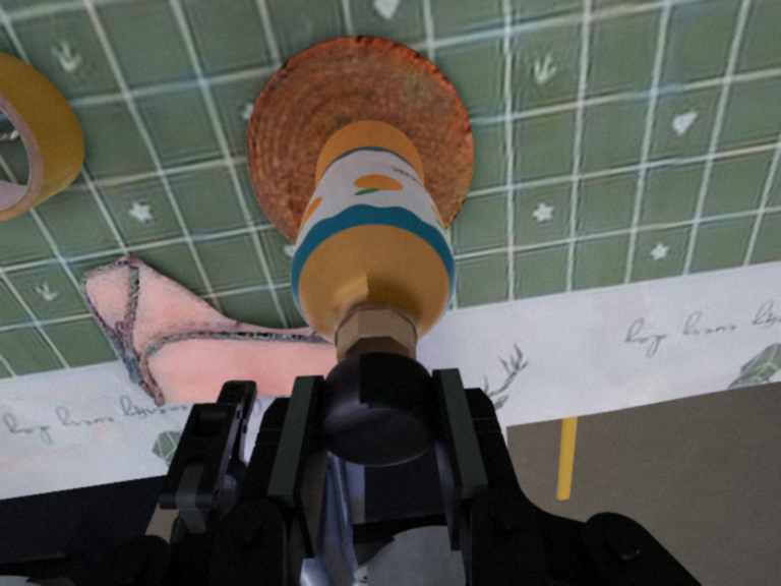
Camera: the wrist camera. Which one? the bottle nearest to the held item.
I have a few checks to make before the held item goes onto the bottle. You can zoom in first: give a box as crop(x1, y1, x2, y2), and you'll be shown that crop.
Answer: crop(290, 310, 450, 470)
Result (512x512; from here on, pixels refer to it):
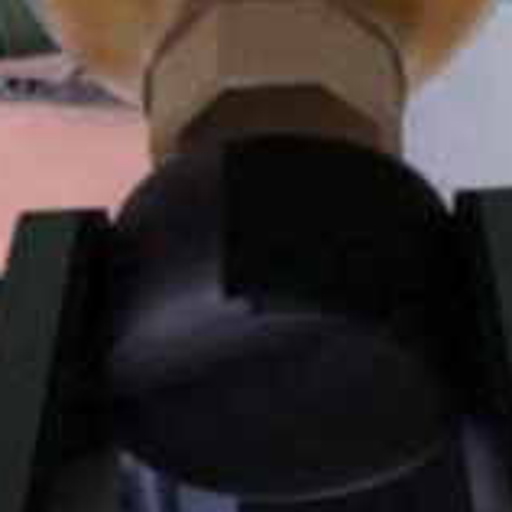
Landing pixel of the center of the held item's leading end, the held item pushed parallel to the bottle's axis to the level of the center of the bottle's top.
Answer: (279, 172)
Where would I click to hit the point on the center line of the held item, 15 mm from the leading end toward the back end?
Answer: (286, 386)
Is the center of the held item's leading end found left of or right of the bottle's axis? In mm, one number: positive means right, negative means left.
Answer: 0.2
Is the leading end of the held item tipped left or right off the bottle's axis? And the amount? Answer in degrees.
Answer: 0°
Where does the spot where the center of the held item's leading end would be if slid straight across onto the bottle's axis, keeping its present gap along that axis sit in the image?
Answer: (279, 235)
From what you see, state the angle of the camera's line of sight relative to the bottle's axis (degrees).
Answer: 41°
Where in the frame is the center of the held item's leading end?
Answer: (282, 232)
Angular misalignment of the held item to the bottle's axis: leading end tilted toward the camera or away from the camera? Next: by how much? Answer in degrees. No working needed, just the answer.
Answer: toward, 10°
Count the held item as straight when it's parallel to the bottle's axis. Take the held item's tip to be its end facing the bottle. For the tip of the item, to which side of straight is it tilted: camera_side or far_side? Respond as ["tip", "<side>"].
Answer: ["tip", "camera_side"]
